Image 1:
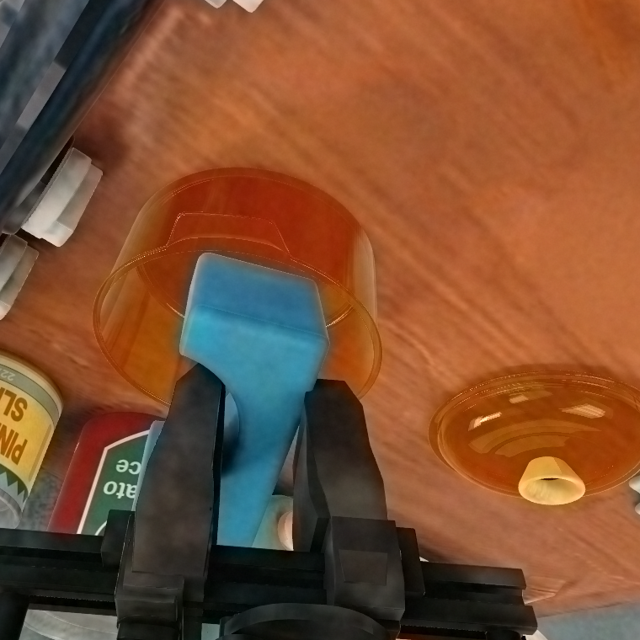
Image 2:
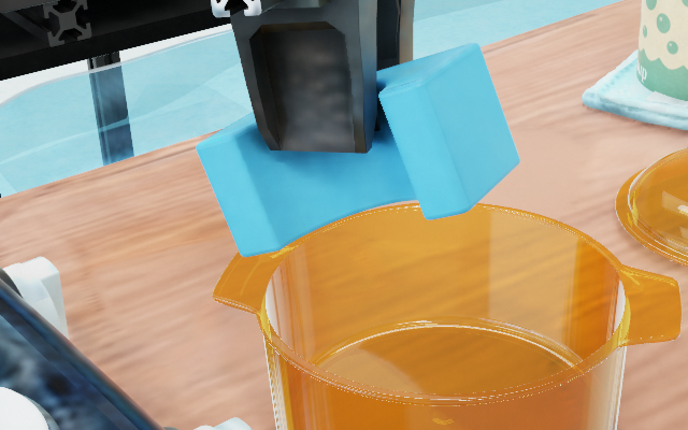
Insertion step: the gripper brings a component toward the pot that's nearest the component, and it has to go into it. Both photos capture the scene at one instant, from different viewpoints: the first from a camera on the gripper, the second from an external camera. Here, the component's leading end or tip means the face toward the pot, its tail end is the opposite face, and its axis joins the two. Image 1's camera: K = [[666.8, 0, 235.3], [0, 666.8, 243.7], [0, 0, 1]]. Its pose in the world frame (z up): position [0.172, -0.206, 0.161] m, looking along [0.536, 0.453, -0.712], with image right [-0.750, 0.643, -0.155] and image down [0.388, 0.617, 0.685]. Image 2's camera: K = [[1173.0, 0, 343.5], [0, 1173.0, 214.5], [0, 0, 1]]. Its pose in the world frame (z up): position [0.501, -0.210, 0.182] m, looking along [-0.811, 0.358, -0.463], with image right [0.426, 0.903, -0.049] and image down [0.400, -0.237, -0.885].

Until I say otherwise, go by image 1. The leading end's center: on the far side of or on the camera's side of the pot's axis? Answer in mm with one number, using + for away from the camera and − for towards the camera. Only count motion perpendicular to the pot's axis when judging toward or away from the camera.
-15.3
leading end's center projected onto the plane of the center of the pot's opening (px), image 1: (237, 318)
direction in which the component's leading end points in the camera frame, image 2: [0.36, 0.91, 0.22]
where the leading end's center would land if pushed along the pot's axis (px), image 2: (380, 278)
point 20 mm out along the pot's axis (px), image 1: (222, 406)
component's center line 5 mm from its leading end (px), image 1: (226, 379)
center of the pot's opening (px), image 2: (442, 286)

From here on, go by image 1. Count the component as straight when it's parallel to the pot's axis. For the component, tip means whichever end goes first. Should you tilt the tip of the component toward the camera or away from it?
toward

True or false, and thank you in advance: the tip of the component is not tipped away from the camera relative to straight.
False
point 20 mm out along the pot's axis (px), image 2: (441, 211)
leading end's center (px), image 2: (378, 211)
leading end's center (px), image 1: (226, 369)
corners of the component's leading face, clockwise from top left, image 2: (238, 260), (306, 209), (525, 160), (468, 214)

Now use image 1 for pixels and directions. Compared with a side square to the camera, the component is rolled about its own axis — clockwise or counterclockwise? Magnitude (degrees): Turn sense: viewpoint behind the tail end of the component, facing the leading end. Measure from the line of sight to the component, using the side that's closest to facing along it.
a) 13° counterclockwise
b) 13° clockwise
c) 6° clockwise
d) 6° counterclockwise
b
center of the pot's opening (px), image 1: (233, 350)
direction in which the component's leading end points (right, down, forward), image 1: [0.01, -0.38, 0.92]

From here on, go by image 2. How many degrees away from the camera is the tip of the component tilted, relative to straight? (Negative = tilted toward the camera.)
-13°
